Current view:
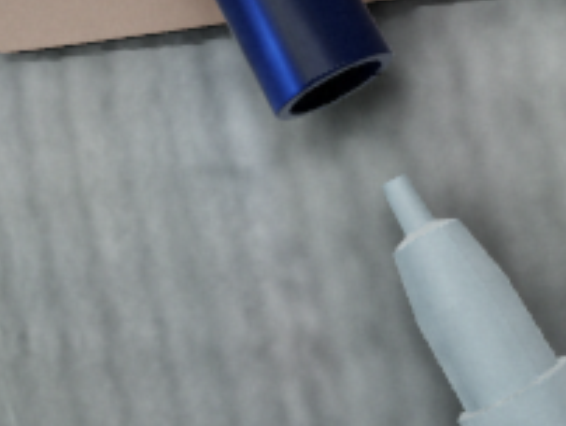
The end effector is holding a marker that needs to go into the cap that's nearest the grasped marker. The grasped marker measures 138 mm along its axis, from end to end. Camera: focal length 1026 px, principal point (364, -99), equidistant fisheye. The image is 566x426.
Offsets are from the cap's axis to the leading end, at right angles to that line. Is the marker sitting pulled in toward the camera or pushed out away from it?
Pushed out away from the camera, 2.2 mm.
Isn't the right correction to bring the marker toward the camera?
Yes
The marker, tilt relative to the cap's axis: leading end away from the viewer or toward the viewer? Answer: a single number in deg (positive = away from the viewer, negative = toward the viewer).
0.5
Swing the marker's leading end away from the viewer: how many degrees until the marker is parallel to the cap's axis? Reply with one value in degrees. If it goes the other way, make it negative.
-0.5
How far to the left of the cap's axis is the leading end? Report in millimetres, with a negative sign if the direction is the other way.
-0.5
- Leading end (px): (393, 180)
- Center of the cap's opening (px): (336, 87)
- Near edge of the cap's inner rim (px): (330, 77)
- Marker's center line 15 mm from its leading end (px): (461, 298)
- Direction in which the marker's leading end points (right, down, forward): [-0.48, -0.80, 0.36]
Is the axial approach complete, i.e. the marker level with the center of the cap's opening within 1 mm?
No
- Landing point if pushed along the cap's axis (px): (341, 89)
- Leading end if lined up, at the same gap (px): (388, 180)
